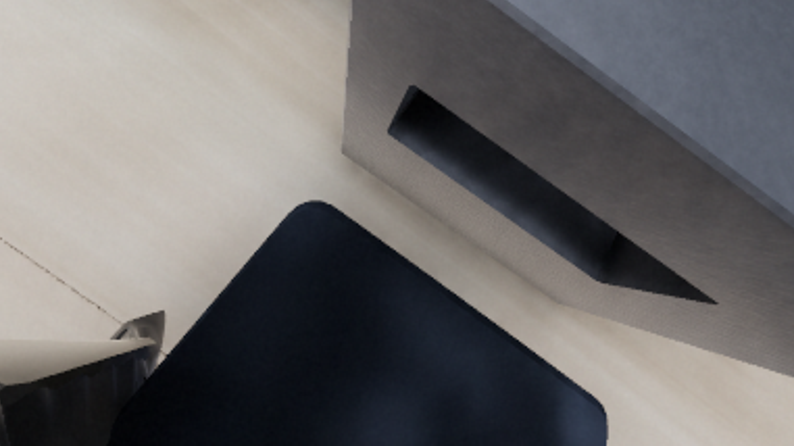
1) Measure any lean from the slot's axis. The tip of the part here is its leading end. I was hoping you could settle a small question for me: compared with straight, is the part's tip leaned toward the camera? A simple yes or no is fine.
Yes
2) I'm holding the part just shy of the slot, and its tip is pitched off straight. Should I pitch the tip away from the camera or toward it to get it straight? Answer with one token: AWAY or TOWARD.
AWAY
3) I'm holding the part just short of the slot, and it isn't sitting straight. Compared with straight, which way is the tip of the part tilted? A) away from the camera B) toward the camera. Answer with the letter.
B
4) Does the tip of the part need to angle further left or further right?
Further left
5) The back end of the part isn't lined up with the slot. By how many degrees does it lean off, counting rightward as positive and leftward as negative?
-2°
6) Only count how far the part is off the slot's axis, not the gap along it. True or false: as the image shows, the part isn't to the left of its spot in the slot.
False
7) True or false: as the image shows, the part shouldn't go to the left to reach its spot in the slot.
True
